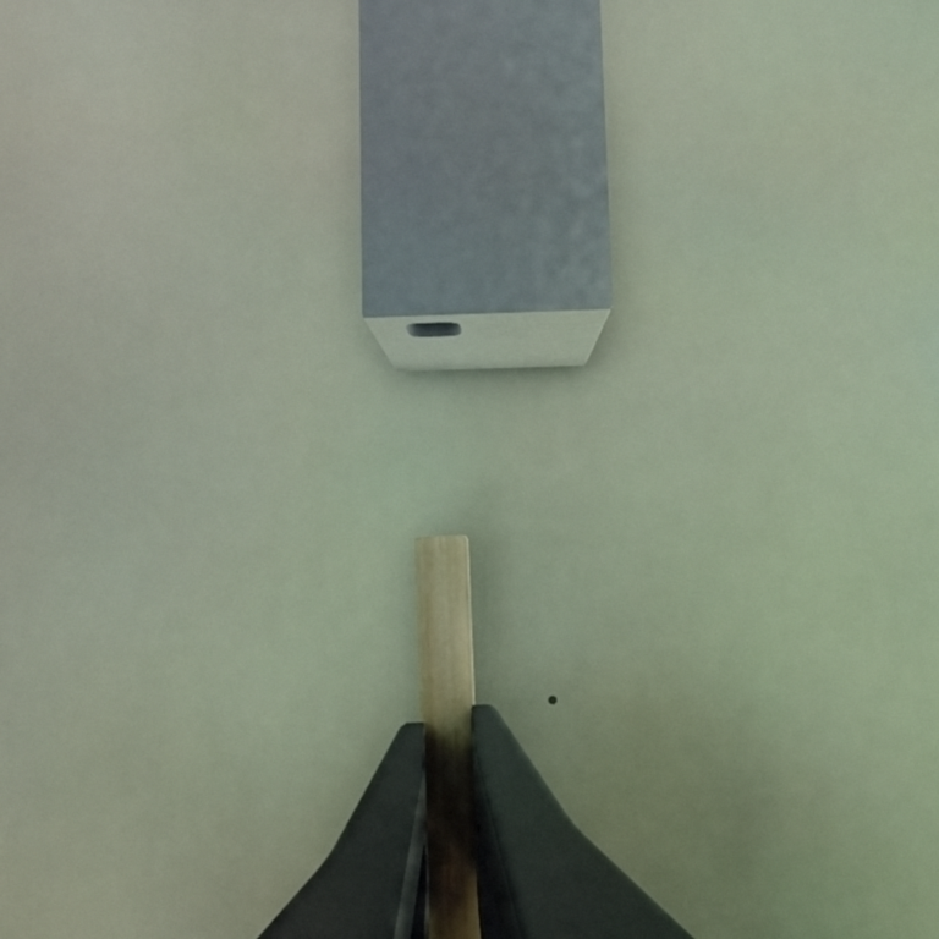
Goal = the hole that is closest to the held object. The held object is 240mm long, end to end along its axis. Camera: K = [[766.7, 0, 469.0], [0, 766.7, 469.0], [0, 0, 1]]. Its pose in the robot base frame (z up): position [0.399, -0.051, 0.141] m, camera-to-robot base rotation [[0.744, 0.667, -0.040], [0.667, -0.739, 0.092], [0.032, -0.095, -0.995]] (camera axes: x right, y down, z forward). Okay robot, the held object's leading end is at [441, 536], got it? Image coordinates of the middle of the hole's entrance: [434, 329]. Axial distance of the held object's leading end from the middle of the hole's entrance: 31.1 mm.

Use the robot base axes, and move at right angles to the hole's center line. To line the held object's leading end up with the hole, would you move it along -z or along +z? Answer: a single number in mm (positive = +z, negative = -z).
-2.4

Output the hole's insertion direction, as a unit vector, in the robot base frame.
[-0.69, 0.73, 0.00]

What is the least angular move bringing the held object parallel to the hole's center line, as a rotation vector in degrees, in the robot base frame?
[0, 0, -1]

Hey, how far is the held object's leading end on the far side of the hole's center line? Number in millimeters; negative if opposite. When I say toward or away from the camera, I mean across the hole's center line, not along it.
-2.4

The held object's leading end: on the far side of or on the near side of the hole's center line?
near side

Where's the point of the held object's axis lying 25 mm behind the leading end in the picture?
[447, 714]

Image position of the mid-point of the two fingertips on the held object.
[448, 749]

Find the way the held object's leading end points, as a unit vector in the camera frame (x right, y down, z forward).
[-0.04, -0.99, 0.10]

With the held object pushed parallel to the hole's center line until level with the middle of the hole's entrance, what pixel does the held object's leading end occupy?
[437, 325]
